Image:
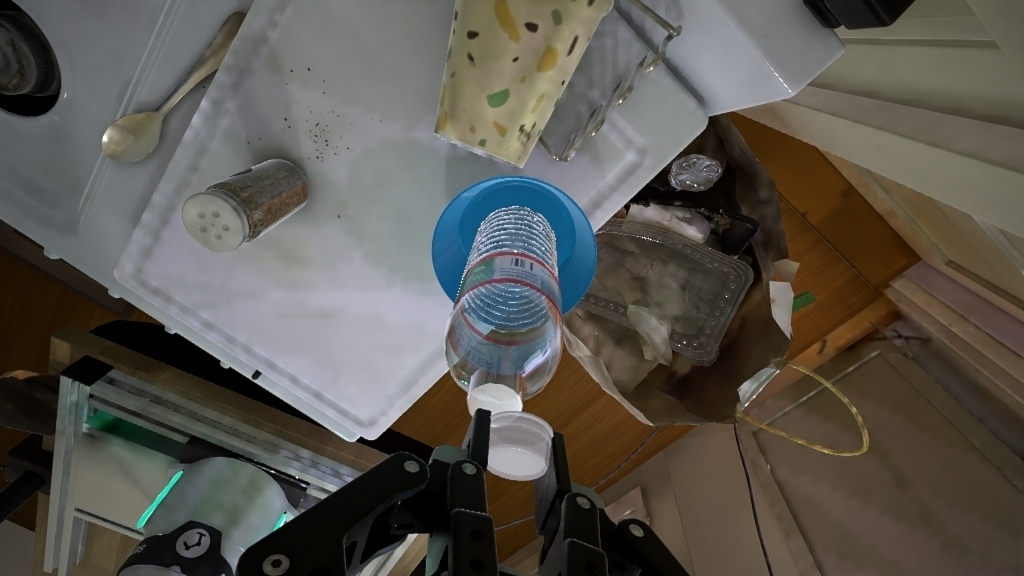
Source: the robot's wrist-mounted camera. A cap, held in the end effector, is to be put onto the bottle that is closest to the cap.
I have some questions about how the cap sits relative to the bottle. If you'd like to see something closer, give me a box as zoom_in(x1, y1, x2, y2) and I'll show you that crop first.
zoom_in(400, 350, 600, 550)
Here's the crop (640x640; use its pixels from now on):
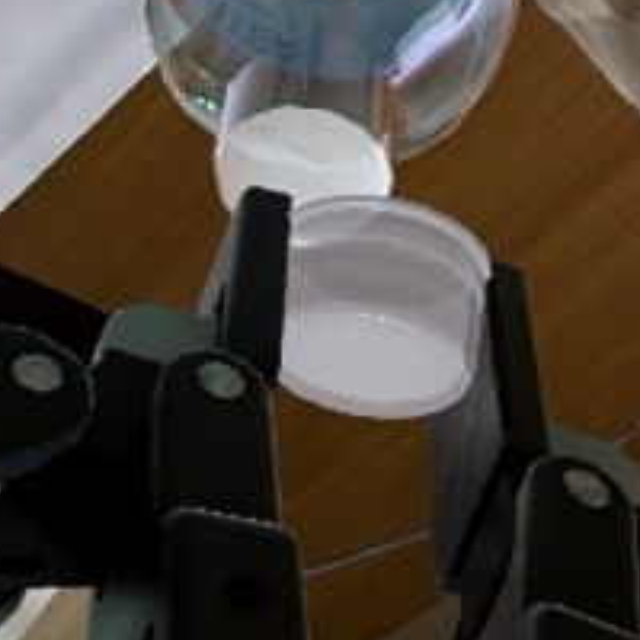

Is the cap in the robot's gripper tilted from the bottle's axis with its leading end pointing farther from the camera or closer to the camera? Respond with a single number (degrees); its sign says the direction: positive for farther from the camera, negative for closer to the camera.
-15

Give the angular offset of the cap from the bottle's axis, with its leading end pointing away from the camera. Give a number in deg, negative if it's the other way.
-15

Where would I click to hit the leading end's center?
(380, 258)

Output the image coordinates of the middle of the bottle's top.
(302, 178)

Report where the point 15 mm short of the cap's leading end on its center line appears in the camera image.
(363, 368)

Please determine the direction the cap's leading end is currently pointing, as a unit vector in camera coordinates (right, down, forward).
[0.14, -0.66, 0.74]

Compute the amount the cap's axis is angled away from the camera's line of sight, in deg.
59 degrees

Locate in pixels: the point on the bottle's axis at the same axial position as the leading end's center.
(291, 252)

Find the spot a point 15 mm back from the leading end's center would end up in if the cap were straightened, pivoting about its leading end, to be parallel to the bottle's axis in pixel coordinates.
(373, 350)

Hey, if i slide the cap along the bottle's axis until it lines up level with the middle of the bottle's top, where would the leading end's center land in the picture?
(386, 183)
